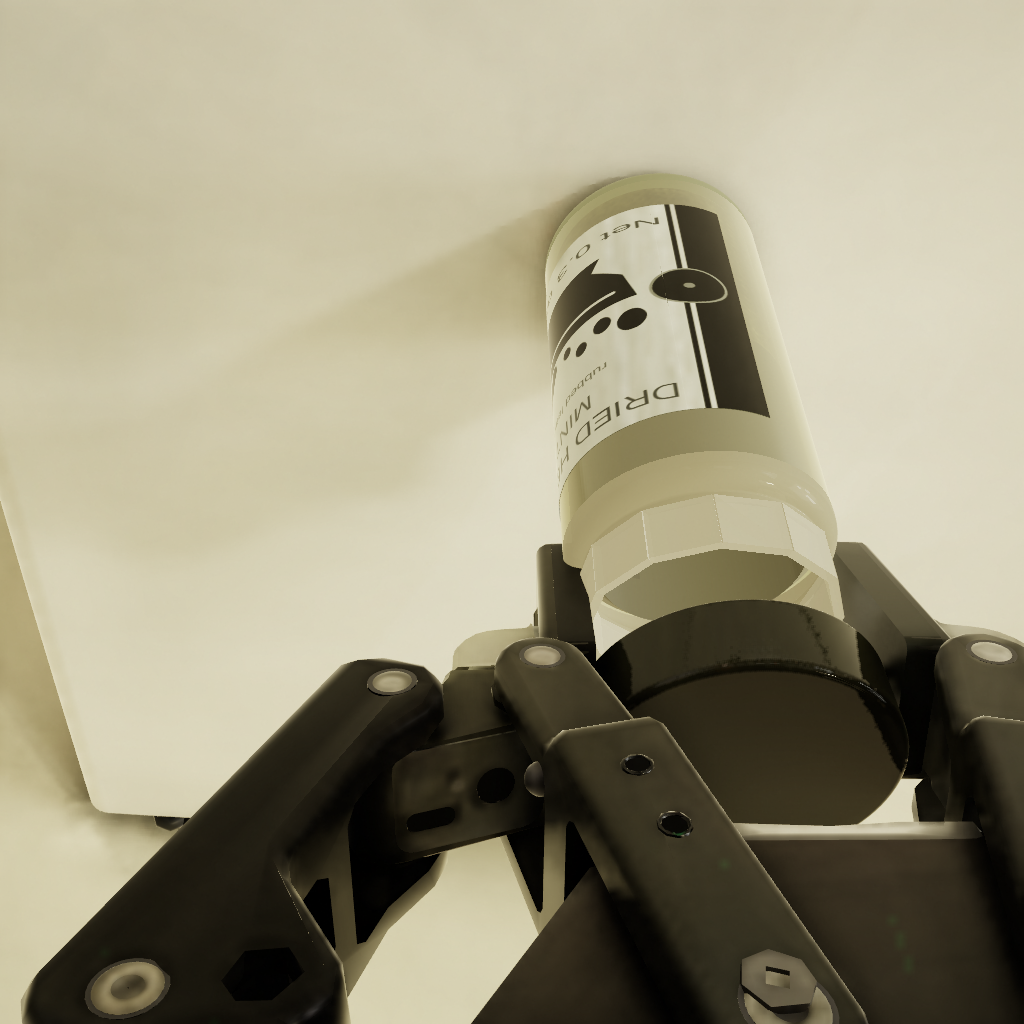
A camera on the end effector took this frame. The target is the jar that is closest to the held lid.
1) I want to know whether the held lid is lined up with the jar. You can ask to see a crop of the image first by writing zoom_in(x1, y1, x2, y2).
zoom_in(530, 460, 990, 920)
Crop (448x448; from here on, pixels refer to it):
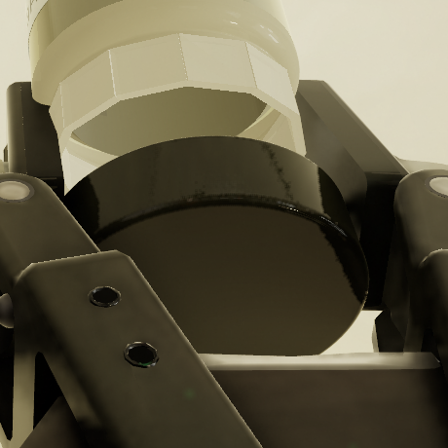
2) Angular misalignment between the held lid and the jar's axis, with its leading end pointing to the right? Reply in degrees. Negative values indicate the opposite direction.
-1
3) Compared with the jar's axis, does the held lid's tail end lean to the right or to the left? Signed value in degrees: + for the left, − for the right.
-1
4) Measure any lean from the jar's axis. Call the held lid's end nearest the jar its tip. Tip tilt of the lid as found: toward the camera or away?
As found, the tip is tilted 10° away from the camera.
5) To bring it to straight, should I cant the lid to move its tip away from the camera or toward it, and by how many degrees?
Tip toward the camera, 10°
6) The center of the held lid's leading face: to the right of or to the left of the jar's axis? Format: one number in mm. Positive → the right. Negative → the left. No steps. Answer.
0
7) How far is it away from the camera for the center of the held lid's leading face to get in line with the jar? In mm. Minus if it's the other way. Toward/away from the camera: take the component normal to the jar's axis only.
-6
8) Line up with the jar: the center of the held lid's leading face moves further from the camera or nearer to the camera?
Nearer
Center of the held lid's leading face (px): (193, 241)
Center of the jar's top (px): (176, 160)
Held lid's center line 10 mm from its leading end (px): (204, 297)
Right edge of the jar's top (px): (306, 140)
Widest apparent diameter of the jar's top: 256 px
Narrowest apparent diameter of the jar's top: 140 px
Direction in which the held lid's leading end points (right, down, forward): [0.00, -0.64, 0.77]
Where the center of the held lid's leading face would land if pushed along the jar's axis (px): (182, 180)
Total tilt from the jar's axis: 10°
